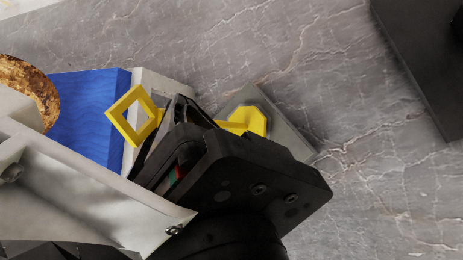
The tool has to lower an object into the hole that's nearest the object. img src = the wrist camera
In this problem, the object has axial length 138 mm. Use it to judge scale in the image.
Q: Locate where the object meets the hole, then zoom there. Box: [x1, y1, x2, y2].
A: [130, 30, 340, 240]
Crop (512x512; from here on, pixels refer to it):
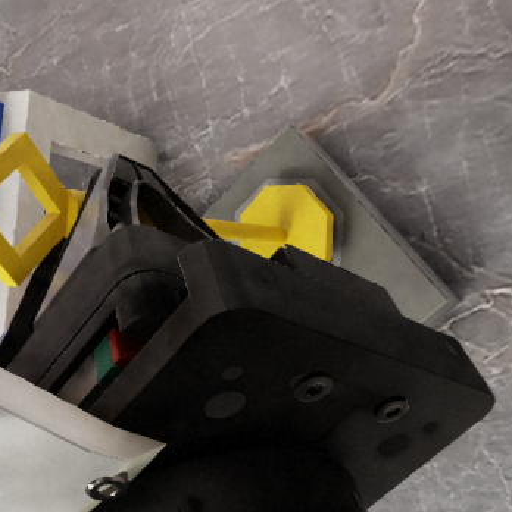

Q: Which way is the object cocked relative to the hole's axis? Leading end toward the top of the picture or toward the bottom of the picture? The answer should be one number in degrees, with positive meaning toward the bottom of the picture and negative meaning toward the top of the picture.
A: -5.2

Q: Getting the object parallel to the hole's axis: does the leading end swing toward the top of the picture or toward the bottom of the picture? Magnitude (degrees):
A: down, 5.2°

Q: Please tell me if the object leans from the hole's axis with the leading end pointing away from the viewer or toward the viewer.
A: toward

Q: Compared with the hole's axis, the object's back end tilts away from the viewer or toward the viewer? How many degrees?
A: away, 7.0°

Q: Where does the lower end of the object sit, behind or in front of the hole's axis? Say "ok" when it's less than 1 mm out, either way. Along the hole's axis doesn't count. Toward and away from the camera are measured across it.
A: in front

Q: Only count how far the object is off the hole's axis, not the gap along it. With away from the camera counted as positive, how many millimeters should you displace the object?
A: 3.1 mm

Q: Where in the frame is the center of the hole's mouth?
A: [285, 236]

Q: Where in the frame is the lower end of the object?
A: [287, 236]

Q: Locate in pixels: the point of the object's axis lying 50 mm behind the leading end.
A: [205, 228]

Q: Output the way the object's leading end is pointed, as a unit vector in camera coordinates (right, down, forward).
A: [0.57, 0.04, 0.82]

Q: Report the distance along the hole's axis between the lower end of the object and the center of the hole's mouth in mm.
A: 4.9 mm

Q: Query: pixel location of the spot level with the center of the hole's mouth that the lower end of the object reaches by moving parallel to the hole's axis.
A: [293, 238]

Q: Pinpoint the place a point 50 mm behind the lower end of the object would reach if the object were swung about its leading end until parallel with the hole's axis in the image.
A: [224, 218]
